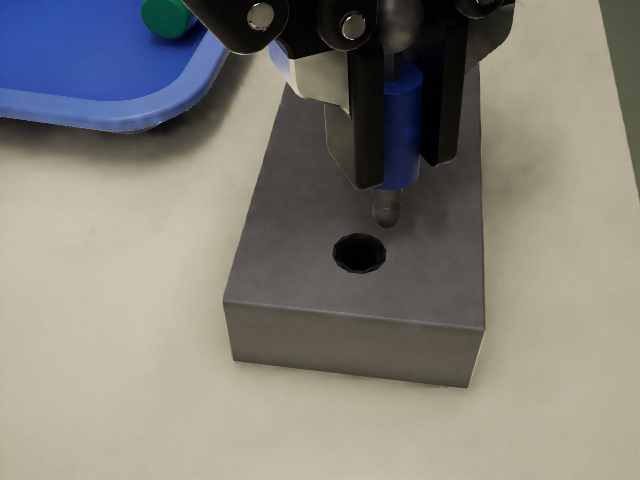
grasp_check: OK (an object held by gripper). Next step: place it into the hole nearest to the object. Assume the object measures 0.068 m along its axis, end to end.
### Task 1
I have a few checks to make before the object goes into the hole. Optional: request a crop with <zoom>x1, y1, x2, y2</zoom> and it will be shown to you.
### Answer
<zoom>310, 120, 480, 290</zoom>
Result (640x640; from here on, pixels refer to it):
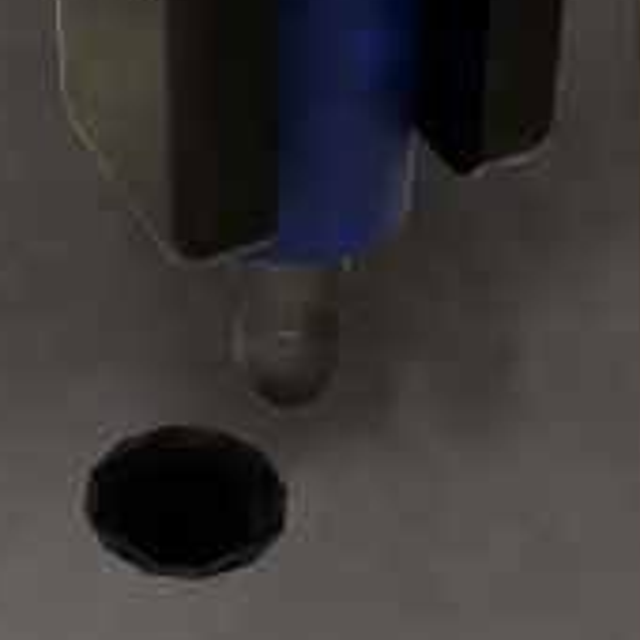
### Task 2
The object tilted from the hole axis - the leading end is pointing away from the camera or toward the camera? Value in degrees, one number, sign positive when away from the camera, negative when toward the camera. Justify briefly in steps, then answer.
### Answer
If it were straight, the object would be seen about 44° from end-on
It's seen about 48° from end-on
Its top leans 48 - 44 = 4° away from the camera, so its leading end points toward the camera
So: -4
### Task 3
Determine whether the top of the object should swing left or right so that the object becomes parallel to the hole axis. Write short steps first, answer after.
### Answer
Leading end at (290, 387)
30 mm back along its center line: (294, 48)
If it were straight, that would be at (319, 70)
The difference has a component of 26.7 px left
At about 15.3 px/mm, that's 26.7 / 15.3 = 1.7 mm
Its top leans asin(1.7 / 30) = 3° that way, so its leading end points right
So: right
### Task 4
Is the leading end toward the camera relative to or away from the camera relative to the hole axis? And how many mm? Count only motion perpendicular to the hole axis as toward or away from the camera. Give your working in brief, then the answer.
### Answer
Leading end at (290, 387), hole at (186, 500)
Gap along the axis ≈ 7.6 mm
Pushed straight in, it lands at (283, 456)
Its miss has a component of 51.8 px away from the camera
Scale that way ≈ 9.89 px/mm
Offset = 51.8 / 9.89 = 5.2 mm
So: 5.2 mm away
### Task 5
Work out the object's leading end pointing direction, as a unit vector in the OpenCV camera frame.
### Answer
[0.06, 0.73, 0.68]
